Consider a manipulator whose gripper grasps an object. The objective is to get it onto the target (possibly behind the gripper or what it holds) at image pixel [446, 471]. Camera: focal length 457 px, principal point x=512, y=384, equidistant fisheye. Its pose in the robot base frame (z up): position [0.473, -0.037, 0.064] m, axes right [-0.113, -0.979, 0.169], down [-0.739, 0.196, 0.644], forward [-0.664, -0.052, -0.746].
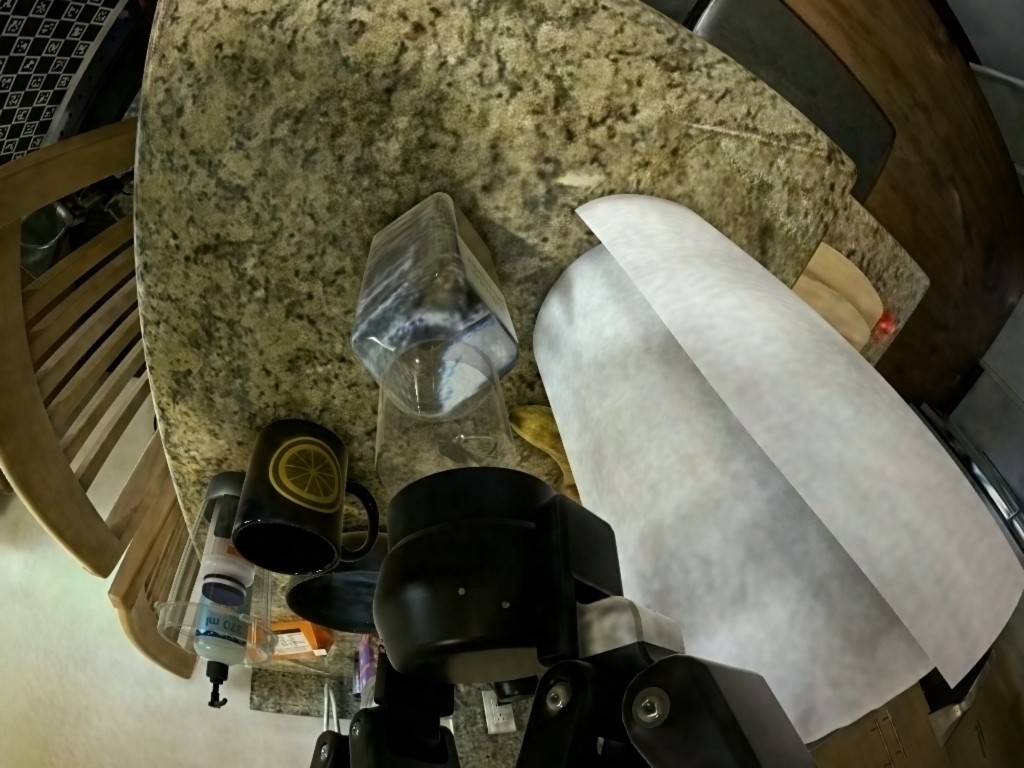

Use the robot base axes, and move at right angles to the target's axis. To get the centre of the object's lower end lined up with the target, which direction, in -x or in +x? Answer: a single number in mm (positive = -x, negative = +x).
3
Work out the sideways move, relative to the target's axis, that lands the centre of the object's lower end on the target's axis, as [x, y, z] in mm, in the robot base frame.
[-2.9, 6.7, 0.0]
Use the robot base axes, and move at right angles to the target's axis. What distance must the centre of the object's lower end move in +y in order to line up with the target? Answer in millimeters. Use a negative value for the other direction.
7
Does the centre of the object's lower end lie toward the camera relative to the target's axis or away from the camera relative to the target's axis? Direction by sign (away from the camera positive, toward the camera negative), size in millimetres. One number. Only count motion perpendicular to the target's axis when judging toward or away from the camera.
-4
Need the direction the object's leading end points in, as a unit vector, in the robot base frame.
[0.03, -0.05, -1.00]
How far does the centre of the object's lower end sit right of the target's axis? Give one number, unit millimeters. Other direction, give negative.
6
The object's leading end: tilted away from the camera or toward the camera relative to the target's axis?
toward
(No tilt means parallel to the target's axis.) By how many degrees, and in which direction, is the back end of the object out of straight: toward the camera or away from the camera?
2.2°, away from the camera
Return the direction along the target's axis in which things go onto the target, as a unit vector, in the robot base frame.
[0.00, 0.00, -1.00]
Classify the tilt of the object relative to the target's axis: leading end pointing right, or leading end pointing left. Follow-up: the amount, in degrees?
right, 2.4°
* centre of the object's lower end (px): x=473, y=517
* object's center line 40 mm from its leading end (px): x=488, y=659
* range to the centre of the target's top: 14.2 cm
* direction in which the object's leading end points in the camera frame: [-0.13, -0.68, 0.73]
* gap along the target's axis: 20 mm
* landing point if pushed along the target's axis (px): x=465, y=461
